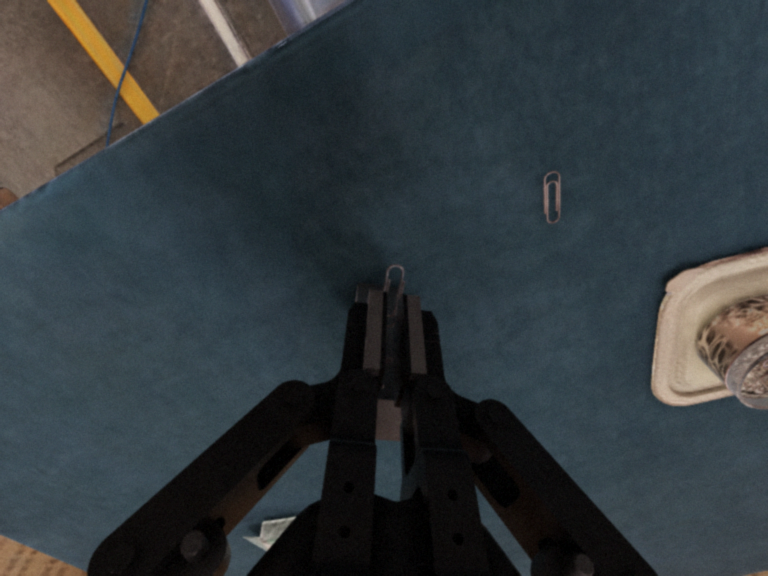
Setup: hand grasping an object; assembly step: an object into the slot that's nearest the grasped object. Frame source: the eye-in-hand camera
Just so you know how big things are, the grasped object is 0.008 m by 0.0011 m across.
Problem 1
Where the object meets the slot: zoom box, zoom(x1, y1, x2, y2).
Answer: zoom(290, 260, 450, 420)
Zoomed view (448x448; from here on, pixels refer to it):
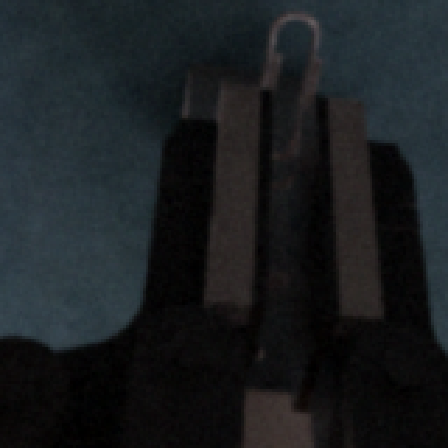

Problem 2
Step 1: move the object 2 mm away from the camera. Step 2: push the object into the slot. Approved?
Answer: No. Swing the object's back end 2° right and 8° toward the camera, pivoting on its leading end. Then make that move, and push it straight in.

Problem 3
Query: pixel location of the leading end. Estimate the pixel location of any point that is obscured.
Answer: [271, 190]

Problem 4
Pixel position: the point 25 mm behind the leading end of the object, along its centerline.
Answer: [298, 34]

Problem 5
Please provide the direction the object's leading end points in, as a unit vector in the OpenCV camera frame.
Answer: [-0.15, 0.90, 0.42]

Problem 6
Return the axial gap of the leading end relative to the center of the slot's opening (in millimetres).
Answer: 19 mm

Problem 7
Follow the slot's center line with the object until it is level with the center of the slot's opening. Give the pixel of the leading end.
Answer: [249, 285]
